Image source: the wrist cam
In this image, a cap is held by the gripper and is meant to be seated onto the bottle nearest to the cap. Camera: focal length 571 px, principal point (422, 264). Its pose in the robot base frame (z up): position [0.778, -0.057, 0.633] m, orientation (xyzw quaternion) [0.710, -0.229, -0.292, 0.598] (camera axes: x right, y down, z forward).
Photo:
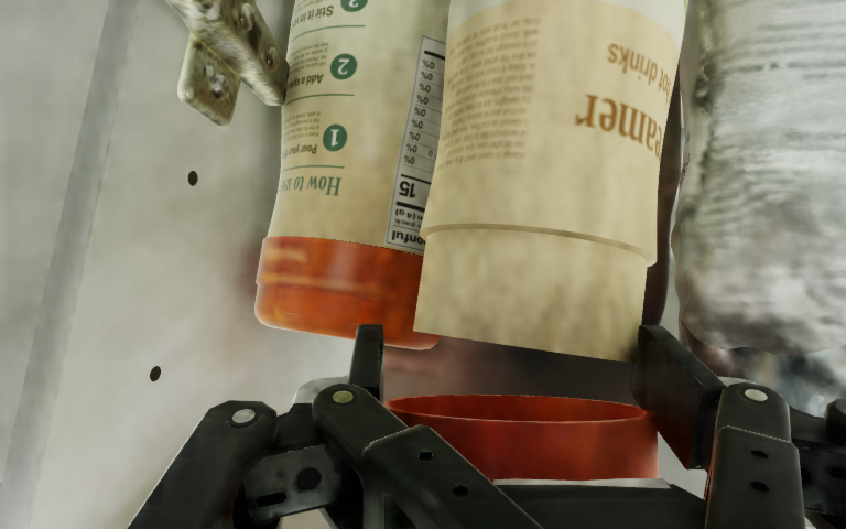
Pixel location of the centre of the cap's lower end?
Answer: (513, 404)

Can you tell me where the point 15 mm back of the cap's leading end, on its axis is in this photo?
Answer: (513, 460)

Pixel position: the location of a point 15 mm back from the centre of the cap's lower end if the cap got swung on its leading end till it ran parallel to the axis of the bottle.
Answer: (506, 459)

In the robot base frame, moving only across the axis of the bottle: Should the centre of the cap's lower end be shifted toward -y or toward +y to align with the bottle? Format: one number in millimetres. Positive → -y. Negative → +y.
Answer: 15

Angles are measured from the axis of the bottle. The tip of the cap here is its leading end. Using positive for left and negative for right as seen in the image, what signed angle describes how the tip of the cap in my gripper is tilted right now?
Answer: 7.1°

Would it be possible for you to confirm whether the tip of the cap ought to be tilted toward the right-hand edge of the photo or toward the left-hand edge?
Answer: It ought to be tilted toward the right-hand edge.

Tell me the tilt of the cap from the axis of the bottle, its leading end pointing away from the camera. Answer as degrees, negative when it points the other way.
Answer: 0.4

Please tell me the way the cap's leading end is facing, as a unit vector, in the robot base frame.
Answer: [-0.11, 0.06, -0.99]

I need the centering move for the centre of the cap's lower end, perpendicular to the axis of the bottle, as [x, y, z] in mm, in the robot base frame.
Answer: [-9.0, -14.7, 0.0]

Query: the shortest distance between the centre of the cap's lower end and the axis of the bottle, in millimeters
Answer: 17 mm
